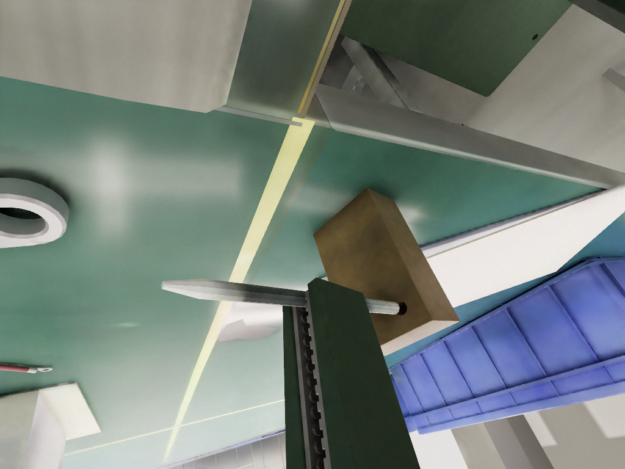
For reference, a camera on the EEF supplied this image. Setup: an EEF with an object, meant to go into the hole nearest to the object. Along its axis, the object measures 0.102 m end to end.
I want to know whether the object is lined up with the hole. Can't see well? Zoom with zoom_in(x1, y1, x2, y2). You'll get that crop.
zoom_in(340, 250, 440, 350)
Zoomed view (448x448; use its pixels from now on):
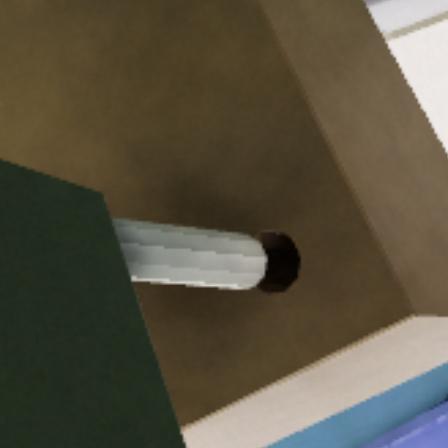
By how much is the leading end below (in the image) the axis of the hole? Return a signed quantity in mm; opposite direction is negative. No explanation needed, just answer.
0.2
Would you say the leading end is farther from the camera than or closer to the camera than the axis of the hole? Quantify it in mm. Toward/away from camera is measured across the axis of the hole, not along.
2.2 mm farther
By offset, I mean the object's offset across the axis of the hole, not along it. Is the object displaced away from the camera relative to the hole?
Yes
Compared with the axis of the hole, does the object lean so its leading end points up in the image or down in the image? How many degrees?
1° down
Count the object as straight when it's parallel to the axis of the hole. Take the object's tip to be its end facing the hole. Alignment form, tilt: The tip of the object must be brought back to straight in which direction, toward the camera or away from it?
The tip must be brought back 2° away from the camera.
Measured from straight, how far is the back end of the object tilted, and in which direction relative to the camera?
2°, away from the camera
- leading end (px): [249, 262]
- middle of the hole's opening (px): [271, 261]
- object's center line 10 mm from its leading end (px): [190, 256]
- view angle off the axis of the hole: 31°
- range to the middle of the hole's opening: 15.1 cm
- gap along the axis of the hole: 0.7 mm
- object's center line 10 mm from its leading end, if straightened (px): [194, 258]
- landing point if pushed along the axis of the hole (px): [252, 262]
